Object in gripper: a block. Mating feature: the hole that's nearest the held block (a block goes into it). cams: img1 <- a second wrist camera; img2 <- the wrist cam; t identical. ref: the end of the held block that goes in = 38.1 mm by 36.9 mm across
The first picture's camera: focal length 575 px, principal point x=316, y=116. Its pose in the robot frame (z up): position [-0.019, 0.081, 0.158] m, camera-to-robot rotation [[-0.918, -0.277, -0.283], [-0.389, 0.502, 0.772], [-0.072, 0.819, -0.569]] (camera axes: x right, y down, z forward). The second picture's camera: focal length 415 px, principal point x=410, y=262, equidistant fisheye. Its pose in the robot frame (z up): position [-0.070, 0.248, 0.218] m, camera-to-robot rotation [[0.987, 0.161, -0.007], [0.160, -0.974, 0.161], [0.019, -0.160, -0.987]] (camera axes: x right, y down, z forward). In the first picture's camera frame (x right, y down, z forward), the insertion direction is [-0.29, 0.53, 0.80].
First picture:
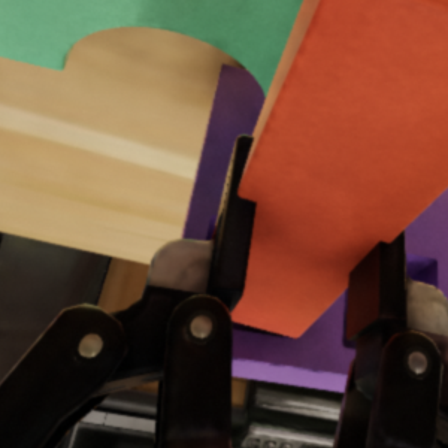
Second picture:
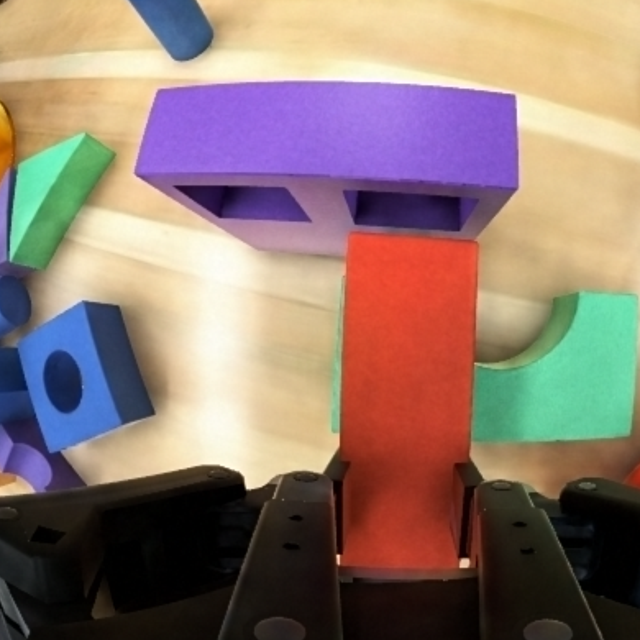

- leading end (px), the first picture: x=259, y=272
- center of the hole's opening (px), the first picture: x=253, y=274
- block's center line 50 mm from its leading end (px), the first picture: x=296, y=214
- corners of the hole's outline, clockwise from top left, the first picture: x=211, y=213, x=309, y=233, x=299, y=340, x=189, y=322
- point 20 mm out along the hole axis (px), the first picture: x=265, y=256
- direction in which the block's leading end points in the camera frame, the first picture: [-0.29, 0.55, 0.79]
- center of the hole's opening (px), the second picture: x=408, y=213
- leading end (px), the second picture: x=406, y=246
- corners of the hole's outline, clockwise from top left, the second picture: x=340, y=189, x=480, y=198, x=459, y=231, x=354, y=224
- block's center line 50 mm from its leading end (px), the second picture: x=398, y=404
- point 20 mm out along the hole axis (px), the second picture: x=404, y=273
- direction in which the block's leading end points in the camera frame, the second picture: [0.05, -0.99, 0.14]
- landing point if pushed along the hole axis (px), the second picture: x=408, y=210
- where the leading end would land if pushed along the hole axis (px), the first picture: x=252, y=282
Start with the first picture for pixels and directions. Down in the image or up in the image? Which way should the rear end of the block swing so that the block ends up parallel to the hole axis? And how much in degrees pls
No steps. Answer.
down, 1°
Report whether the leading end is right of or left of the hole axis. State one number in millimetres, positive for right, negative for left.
-0.2
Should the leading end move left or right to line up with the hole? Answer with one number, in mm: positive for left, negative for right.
-0.2
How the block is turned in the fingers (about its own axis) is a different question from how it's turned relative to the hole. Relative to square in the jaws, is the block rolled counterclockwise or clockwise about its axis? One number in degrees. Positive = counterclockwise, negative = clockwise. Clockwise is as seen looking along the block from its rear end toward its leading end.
-6
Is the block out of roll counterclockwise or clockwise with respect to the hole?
clockwise
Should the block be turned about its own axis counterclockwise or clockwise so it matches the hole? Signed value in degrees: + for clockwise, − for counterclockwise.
-6
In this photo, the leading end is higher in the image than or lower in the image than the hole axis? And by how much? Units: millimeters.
lower, 3.1 mm
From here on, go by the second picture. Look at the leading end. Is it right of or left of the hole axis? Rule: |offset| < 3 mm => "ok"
ok
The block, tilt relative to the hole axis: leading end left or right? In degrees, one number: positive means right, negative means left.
-1
